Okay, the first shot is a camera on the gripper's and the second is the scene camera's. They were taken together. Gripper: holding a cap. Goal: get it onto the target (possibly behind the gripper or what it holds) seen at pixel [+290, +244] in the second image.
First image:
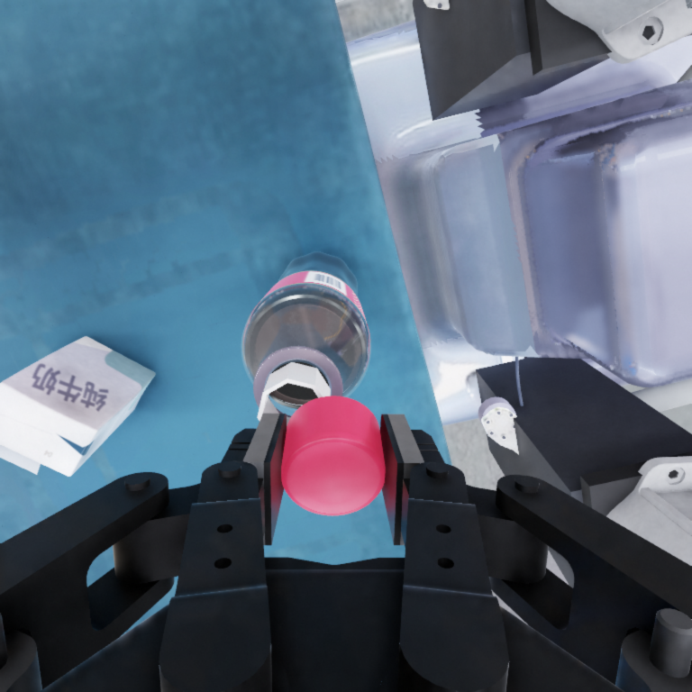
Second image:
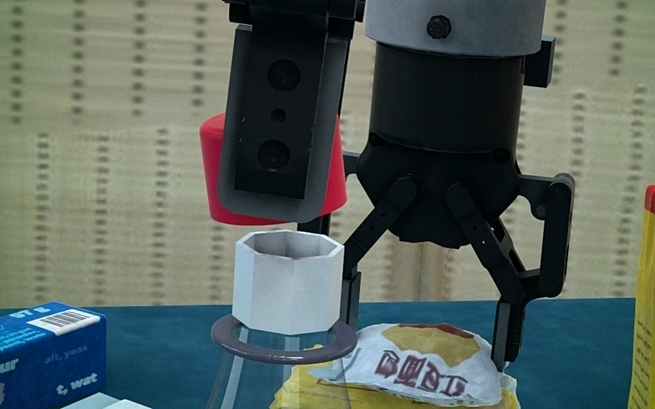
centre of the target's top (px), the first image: (293, 412)
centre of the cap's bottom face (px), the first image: (333, 436)
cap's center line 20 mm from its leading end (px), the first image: (333, 478)
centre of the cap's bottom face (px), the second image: (278, 205)
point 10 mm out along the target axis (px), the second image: (293, 202)
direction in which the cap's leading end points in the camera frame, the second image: [0.11, 0.96, 0.25]
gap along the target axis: 12.5 mm
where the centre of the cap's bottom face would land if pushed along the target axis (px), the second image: (275, 260)
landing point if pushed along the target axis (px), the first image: (333, 419)
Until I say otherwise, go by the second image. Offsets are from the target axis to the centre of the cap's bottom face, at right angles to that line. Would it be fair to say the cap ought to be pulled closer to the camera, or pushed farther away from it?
pushed
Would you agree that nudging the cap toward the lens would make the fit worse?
Yes
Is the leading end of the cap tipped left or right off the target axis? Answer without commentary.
right
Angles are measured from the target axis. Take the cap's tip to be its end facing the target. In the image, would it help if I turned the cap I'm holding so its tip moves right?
No
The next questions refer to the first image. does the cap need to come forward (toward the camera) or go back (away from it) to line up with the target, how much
forward, 0.9 mm
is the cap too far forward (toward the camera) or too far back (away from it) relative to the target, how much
too far back, 0.9 mm
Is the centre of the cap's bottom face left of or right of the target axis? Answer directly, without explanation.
right
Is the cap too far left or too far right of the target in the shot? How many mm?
Right, 13.9 mm
